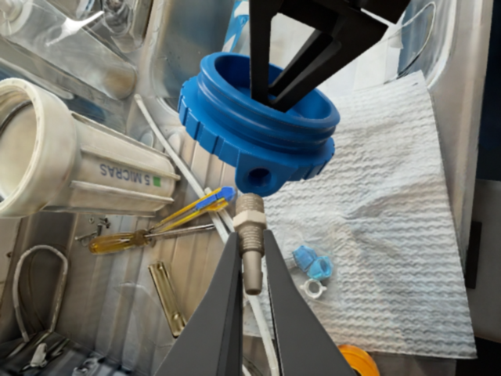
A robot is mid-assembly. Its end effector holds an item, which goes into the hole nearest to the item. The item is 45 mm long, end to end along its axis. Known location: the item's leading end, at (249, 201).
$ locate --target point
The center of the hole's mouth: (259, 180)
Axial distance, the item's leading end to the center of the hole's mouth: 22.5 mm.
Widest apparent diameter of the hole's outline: 31 px
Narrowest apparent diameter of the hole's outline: 24 px
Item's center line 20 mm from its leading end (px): (251, 236)
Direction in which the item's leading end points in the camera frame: [-0.03, -0.72, 0.69]
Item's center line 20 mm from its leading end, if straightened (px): (251, 234)
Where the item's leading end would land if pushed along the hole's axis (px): (248, 172)
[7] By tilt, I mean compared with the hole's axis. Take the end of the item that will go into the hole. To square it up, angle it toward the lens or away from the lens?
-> Away from the lens
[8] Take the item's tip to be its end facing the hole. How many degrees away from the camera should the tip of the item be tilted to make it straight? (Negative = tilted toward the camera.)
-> 5°
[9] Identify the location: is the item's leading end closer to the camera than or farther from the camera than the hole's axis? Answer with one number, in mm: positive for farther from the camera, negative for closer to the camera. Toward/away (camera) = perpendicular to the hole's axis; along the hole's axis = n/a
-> -5.6
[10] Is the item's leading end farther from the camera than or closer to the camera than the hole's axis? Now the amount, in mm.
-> 5.6 mm closer
